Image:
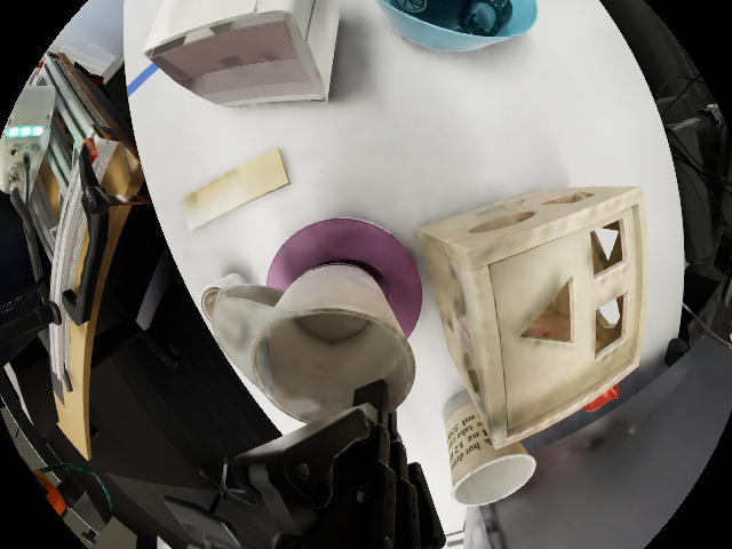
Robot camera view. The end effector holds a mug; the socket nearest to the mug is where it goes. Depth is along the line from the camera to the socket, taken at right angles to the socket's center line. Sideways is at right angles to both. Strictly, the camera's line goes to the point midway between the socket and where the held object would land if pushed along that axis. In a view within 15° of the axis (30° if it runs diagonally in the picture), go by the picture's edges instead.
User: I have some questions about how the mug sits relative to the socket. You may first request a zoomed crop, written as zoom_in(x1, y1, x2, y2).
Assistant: zoom_in(200, 180, 430, 410)
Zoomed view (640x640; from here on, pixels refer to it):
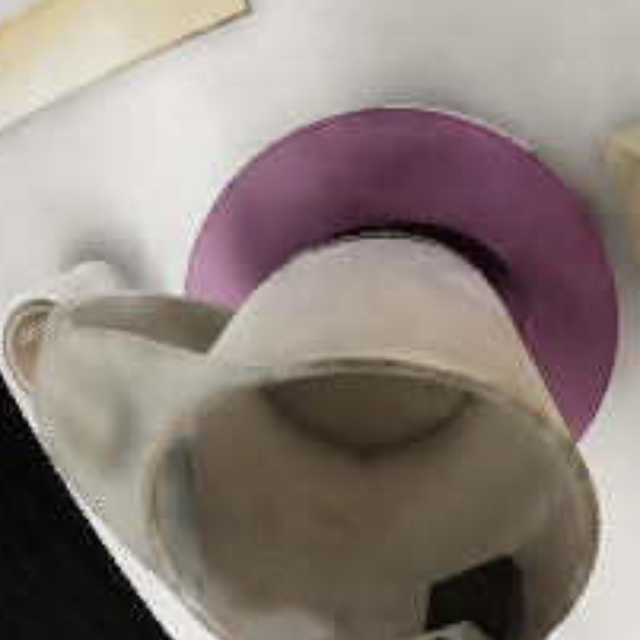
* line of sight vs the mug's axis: 20°
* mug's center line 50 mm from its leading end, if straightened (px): (343, 415)
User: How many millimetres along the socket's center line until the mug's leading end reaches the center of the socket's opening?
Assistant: Unclear from this far: about 8 to 33 mm. A closer look would help.
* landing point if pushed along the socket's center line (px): (375, 335)
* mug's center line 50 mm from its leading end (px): (371, 417)
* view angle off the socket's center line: 20°
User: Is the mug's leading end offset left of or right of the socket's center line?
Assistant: left
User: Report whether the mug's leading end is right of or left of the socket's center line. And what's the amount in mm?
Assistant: left, 5.8 mm
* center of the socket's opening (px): (394, 336)
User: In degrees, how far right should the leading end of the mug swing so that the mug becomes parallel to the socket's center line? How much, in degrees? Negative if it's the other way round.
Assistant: 8
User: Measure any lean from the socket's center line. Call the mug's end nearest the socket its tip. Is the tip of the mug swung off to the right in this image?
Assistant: No.
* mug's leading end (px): (370, 347)
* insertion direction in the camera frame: [0.02, -0.23, 0.97]
